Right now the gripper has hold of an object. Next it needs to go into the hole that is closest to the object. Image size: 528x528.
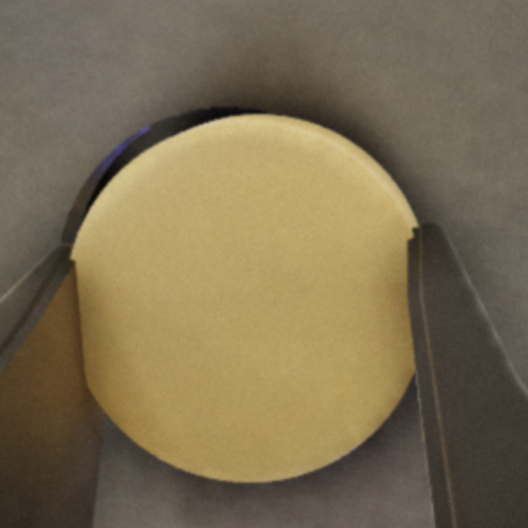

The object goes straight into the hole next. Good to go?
Not yet. Shift the object 0.0033 m left. Then push it straight in.
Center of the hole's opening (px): (227, 280)
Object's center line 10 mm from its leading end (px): (248, 298)
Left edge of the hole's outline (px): (56, 277)
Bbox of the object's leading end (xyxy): [95, 114, 428, 446]
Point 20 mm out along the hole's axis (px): (195, 317)
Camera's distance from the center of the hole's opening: 15.4 cm
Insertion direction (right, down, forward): [0.11, -0.10, 0.99]
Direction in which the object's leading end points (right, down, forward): [0.11, -0.09, 0.99]
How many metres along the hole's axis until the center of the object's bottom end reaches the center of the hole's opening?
Hard to tell when looking along the axis: probably 0.0000 to 0.0060 m. A side view would settle it.
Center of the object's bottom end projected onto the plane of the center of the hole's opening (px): (261, 280)
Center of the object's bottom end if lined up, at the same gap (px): (226, 282)
